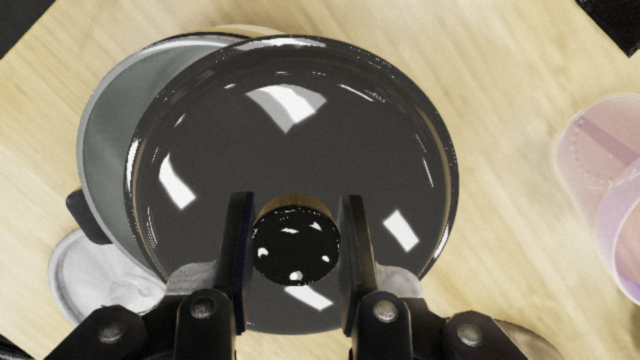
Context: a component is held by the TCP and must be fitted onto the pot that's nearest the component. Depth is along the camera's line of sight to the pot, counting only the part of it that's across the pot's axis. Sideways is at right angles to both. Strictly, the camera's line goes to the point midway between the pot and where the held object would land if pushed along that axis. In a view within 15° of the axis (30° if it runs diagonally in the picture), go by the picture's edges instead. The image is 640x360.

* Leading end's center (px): (294, 206)
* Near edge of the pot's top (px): (273, 51)
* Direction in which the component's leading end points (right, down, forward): [-0.05, -0.41, 0.91]
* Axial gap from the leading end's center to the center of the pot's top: 16.2 mm
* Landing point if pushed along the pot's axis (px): (299, 185)
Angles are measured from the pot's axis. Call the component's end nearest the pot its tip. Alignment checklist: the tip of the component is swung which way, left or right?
left
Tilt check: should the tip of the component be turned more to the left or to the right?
right
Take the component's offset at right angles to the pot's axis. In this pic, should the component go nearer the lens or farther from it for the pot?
Farther
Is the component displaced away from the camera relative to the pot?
No
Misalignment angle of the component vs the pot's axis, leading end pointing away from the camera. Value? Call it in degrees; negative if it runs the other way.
6
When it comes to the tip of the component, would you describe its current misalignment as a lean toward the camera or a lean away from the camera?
Away
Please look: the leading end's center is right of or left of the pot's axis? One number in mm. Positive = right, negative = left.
27.5
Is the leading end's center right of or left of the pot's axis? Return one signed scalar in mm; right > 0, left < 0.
27.5
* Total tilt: 8°
